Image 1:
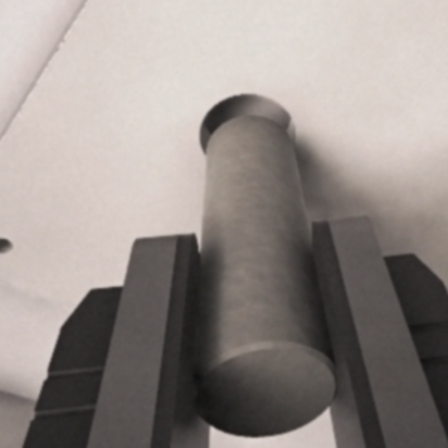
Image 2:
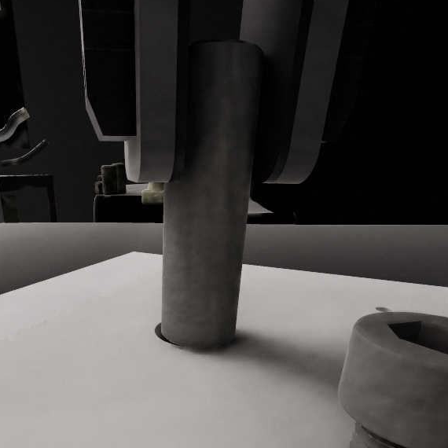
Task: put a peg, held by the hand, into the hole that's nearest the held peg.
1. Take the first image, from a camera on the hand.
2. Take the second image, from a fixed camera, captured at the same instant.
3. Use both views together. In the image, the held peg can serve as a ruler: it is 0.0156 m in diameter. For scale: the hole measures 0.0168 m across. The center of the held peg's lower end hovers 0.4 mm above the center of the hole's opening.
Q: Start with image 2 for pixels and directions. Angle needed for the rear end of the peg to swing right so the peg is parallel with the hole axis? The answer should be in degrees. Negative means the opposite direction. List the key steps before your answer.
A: Leading end at x=197, y=333
30 mm back along its center line: x=206, y=181
If it were straight, that would be at x=205, y=182
The difference has a component of 1.6 px right
At about 5.57 px/mm, that's 1.6 / 5.57 = 0.3 mm
Its rear end leans asin(0.3 / 30) = 1° that way, so its leading end points left
Answer: -1
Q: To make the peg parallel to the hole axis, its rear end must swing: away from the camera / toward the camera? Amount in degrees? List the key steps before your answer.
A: If it were straight, the peg would be seen about 66° from end-on
It's seen about 68° from end-on
Its rear end leans 68 - 66 = 2° away from the camera, so its leading end points toward the camera
Answer: toward, 2°
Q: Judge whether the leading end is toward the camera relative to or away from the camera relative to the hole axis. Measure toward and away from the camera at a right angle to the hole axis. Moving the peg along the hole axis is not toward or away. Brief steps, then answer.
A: Image 2: leading end at x=197, y=333, hole at x=193, y=330
Image 1: leading end at x=250, y=152, hole at x=248, y=137
Let g be the gap along the axis, d the offset away from image 2's camera, and s the offset to the right in image 2
s ≈ 1.0 mm
In image 2 it looks -0.7 mm out along the axis: 0.92 g + 0.39 d = -0.7
In image 1 it looks 2.7 mm out along the axis: 0.51 g - 0.83 d + 0.21 s = 2.7
Solving: g = 0.4 mm, d = -2.8 mm
Answer: toward
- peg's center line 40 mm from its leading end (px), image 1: x=262, y=327
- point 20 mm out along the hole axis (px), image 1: x=250, y=207
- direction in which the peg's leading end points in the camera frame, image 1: [-0.14, -0.51, 0.85]
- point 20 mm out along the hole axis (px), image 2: x=197, y=238
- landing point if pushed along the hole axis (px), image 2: x=197, y=335
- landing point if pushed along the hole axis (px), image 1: x=250, y=151
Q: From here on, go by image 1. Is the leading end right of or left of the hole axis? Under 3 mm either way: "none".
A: none
